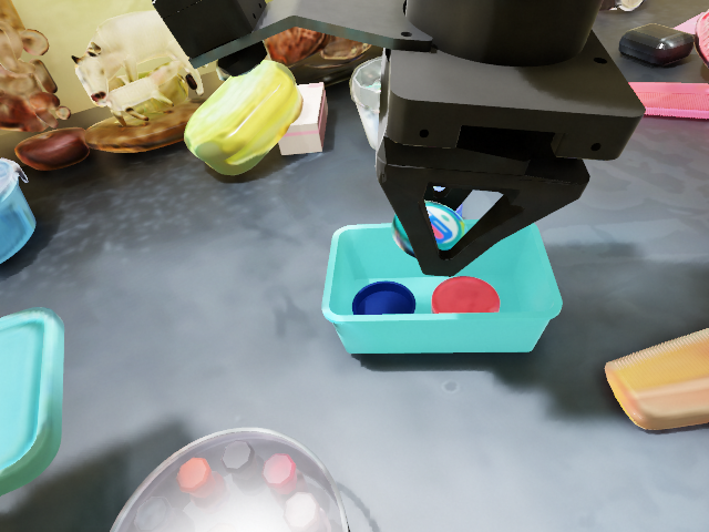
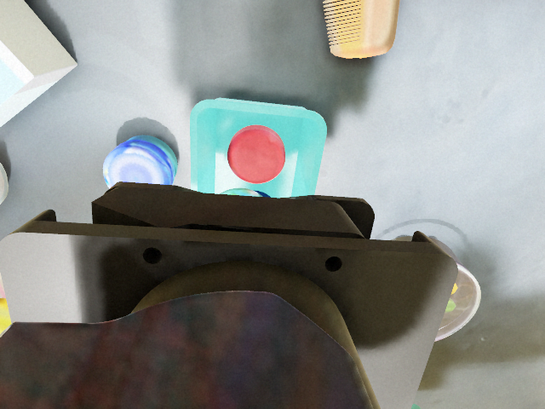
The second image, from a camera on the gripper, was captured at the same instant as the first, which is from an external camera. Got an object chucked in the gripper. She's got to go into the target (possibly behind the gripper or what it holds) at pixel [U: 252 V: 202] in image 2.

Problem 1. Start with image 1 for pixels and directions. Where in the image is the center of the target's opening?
(434,265)
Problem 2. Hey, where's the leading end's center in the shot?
(428,234)
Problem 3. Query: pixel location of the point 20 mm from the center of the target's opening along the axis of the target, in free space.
(435,235)
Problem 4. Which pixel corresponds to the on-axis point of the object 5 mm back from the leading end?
(431,226)
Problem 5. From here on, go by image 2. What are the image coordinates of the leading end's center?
(239,221)
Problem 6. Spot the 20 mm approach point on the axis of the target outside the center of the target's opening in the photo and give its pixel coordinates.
(250,222)
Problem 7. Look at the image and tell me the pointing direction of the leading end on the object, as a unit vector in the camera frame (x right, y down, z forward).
[-0.09, -0.27, 0.96]
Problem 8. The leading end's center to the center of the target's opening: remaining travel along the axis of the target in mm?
16 mm
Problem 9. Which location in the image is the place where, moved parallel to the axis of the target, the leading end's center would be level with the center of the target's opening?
(242,206)
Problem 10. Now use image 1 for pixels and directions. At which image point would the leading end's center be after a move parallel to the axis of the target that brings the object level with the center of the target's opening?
(428,258)
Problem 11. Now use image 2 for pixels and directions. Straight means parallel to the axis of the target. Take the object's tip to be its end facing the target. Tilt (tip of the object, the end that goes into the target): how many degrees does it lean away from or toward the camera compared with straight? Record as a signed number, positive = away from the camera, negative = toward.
16°
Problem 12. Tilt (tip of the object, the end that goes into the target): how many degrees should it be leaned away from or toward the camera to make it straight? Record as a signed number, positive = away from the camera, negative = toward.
-16°
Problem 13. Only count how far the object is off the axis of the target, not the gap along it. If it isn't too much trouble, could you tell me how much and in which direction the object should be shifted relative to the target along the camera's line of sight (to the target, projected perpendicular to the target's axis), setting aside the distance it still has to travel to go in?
3 mm toward the camera
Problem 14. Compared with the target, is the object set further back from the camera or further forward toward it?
Further back
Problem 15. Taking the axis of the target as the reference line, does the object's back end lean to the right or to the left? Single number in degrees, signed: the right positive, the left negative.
3
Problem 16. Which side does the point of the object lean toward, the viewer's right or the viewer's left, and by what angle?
The viewer's left, 3°
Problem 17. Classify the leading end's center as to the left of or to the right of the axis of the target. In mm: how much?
5 mm left
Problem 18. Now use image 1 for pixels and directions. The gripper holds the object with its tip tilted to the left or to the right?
The tip is tilted to the left.
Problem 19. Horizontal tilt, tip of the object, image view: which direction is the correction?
Right
